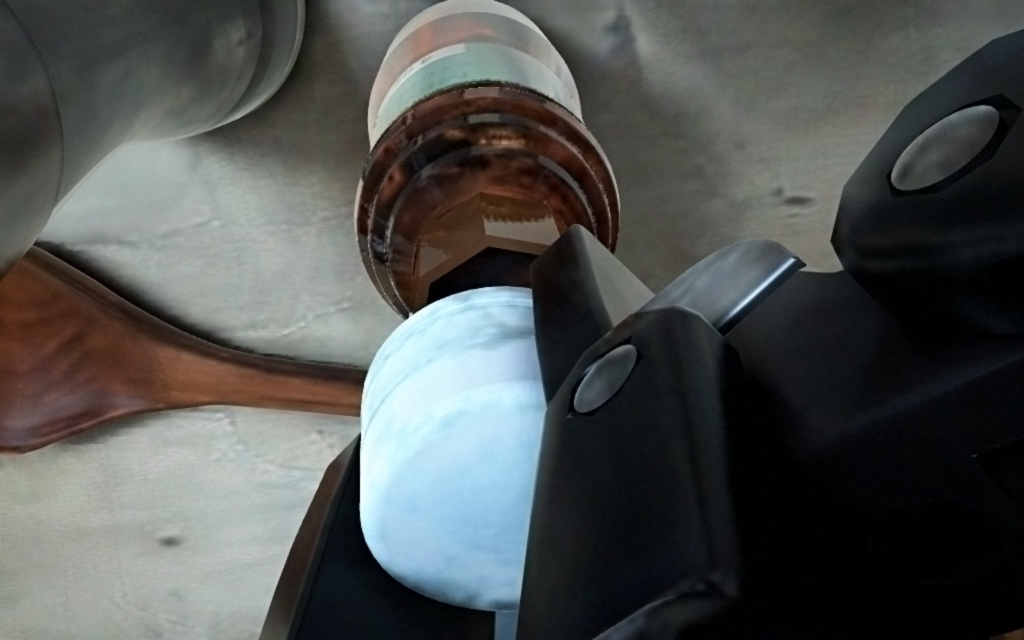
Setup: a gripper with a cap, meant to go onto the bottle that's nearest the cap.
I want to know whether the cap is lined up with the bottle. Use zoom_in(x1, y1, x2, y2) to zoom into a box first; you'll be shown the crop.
zoom_in(250, 100, 720, 570)
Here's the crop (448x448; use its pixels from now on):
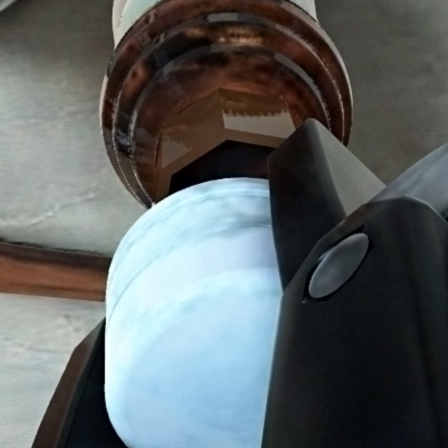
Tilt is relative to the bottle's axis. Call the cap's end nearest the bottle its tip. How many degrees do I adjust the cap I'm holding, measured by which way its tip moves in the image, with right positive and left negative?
2.2°
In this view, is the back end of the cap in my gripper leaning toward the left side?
No
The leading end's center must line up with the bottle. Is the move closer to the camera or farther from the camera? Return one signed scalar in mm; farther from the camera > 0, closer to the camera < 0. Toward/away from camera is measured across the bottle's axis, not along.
-3.5
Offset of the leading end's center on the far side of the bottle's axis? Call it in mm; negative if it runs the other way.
+3.5
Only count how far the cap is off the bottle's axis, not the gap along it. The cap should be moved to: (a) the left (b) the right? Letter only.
b
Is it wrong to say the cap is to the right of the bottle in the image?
Yes
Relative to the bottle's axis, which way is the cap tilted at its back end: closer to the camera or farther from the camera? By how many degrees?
Farther, 1.1°
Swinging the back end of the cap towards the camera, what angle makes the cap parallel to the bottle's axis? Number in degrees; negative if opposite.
+1.1
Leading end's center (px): (235, 287)
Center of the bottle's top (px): (243, 216)
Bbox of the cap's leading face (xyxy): [107, 173, 357, 386]
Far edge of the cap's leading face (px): (249, 384)
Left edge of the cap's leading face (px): (109, 308)
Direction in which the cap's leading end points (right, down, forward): [-0.12, -0.46, 0.88]
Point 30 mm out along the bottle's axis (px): (266, 362)
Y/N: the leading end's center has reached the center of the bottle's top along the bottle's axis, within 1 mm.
No
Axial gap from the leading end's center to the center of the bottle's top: 11.0 mm
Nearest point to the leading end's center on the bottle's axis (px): (250, 259)
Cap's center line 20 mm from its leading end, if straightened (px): (248, 401)
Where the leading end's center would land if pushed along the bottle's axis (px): (229, 242)
